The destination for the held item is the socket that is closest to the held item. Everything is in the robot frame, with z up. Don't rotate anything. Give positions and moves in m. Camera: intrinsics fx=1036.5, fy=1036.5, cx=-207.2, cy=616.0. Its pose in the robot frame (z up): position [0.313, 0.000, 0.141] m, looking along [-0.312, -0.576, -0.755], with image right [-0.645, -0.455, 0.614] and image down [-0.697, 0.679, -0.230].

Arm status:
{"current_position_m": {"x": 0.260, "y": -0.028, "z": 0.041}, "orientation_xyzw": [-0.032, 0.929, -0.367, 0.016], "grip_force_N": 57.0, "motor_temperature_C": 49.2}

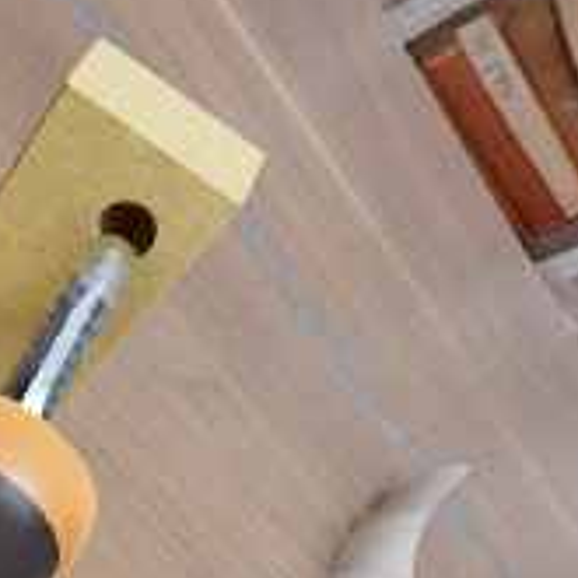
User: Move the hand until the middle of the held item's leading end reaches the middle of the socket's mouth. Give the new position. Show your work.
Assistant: Now at {"x": 0.260, "y": -0.028, "z": 0.041}
Move by {"x": 0.001, "y": -0.005, "z": 0.002}
x: 0.260 + 0.001 = 0.261
y: -0.028 - 0.005 = -0.033
z: 0.041 + 0.002 = 0.043
Answer: {"x": 0.261, "y": -0.033, "z": 0.043}
